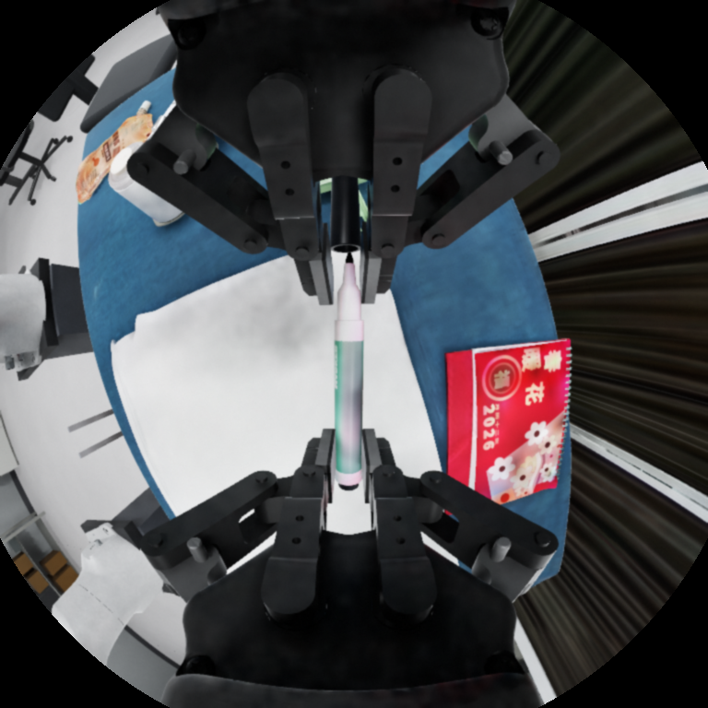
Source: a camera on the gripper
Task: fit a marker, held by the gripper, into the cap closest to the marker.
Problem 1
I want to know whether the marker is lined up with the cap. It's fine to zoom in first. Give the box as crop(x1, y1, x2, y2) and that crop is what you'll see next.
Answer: crop(310, 220, 410, 320)
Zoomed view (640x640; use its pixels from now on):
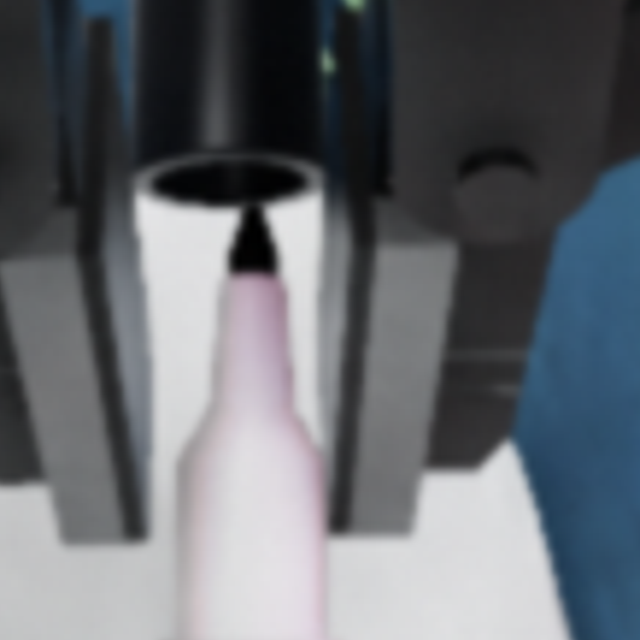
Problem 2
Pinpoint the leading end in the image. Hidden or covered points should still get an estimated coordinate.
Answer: (253, 206)
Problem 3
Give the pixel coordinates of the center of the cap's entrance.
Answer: (229, 183)
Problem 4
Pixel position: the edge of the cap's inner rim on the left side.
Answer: (150, 185)
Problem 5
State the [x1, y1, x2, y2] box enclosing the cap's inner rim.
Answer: [151, 160, 308, 205]
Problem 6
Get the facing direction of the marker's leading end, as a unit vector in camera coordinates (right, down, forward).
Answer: [0.01, -0.99, -0.14]
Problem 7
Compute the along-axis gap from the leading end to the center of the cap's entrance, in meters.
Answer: 0.002 m
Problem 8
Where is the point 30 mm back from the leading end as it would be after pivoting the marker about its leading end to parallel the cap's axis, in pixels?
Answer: (261, 587)
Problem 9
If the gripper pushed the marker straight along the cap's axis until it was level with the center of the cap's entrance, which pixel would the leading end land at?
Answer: (253, 183)
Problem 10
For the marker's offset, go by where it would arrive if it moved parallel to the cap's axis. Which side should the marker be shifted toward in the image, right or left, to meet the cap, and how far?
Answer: Left, 2 mm
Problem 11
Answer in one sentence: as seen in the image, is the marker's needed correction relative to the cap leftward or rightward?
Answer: Its needed correction is leftward.
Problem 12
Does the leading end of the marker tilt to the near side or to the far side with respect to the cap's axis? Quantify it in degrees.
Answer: Near side, 3.3°
